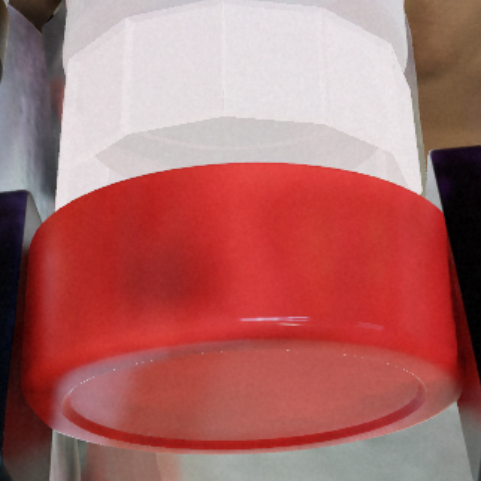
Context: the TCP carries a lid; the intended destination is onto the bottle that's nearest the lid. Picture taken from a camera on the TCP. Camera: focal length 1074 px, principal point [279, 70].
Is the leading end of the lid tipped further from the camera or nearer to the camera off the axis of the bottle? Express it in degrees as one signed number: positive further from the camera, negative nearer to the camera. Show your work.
If it were straight, the lid would be seen about 68° from end-on
It's seen about 68° from end-on
Its back end leans 68 - 68 = 0°
Answer: 0
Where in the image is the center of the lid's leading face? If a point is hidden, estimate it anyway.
[243, 256]
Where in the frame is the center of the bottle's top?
[238, 201]
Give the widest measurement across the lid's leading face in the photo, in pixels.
425
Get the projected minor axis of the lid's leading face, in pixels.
163
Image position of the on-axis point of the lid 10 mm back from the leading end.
[245, 330]
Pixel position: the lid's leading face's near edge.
[241, 159]
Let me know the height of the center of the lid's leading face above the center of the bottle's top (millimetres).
6.9
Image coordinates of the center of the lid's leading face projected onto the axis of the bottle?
[239, 250]
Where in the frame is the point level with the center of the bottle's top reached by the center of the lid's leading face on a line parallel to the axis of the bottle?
[242, 207]
